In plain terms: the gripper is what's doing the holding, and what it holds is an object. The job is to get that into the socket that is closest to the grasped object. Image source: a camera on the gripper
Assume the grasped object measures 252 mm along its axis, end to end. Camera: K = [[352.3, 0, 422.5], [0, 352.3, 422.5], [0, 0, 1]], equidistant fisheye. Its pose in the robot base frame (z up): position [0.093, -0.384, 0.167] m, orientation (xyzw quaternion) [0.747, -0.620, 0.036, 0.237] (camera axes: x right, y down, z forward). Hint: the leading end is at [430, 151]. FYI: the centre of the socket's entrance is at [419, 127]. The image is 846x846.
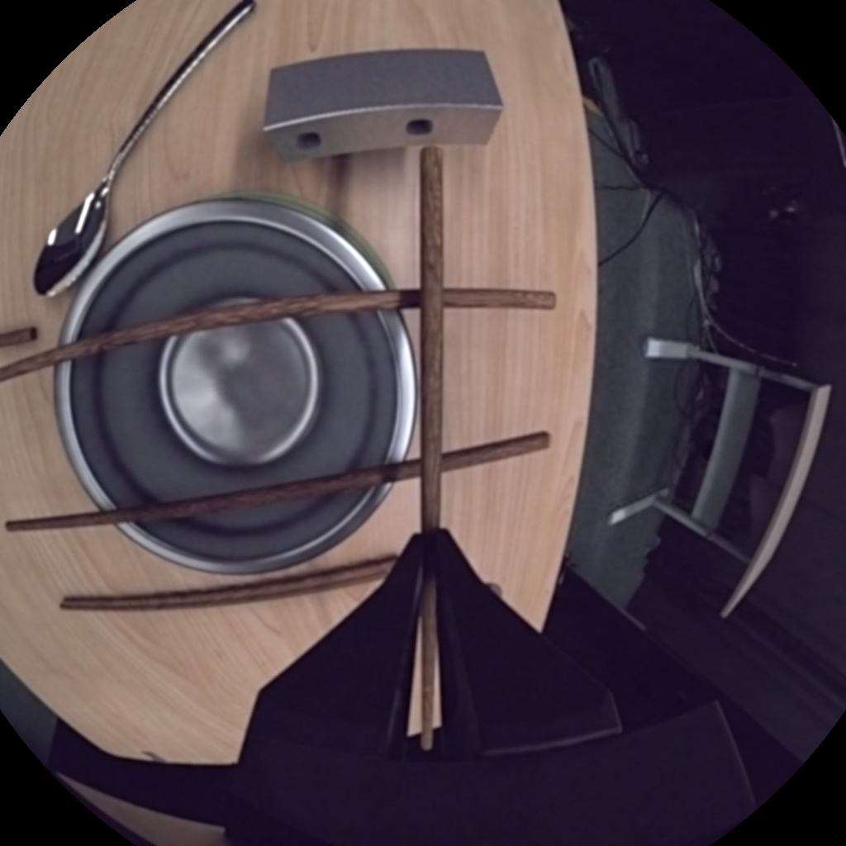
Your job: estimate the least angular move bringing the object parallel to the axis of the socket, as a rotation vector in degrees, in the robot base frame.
[1, 2, 7]

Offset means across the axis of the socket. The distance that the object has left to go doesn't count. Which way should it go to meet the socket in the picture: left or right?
Left

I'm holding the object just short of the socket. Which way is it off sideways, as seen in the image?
Right.

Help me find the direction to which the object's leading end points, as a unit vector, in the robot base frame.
[0.97, 0.17, -0.19]

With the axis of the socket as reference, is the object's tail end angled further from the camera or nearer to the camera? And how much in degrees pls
nearer, 1°

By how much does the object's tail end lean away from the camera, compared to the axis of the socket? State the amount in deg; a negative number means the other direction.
-1

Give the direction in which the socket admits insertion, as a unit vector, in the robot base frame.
[0.93, 0.28, -0.23]

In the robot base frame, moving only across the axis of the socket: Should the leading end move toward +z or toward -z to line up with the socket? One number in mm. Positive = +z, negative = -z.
-1

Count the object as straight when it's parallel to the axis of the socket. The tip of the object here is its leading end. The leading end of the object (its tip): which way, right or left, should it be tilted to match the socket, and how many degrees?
Left, 7°

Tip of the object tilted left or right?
Right
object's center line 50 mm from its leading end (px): [431, 289]
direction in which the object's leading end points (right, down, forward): [0.00, -0.99, -0.13]
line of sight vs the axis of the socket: 50°
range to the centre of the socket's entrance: 13.4 cm

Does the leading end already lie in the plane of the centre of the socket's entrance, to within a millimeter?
no
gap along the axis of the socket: 12 mm
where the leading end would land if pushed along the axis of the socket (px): [426, 126]
